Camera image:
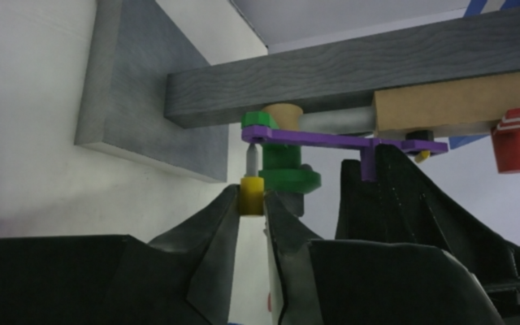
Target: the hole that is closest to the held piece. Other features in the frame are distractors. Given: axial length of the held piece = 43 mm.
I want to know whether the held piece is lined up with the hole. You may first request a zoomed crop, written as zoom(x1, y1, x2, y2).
zoom(200, 100, 300, 200)
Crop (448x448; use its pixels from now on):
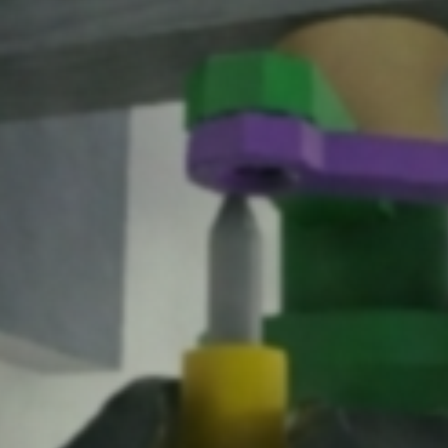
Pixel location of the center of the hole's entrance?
(256,177)
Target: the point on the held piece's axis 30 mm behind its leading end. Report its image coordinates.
(234,417)
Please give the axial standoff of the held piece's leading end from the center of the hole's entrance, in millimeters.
2.2 mm
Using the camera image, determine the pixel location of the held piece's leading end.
(235,194)
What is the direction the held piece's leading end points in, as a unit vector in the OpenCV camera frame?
[0.00, -0.96, 0.29]
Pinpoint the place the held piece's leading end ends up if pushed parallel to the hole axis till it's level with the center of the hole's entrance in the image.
(235,178)
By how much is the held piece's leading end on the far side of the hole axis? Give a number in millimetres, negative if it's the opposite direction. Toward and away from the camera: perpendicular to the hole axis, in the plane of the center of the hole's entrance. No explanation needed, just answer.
0.5
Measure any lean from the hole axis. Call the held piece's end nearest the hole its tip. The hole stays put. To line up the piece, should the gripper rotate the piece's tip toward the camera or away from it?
Rotate the tip 5° toward the camera.
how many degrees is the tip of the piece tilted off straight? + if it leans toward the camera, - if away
-5°
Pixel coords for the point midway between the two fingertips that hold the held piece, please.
(228,375)
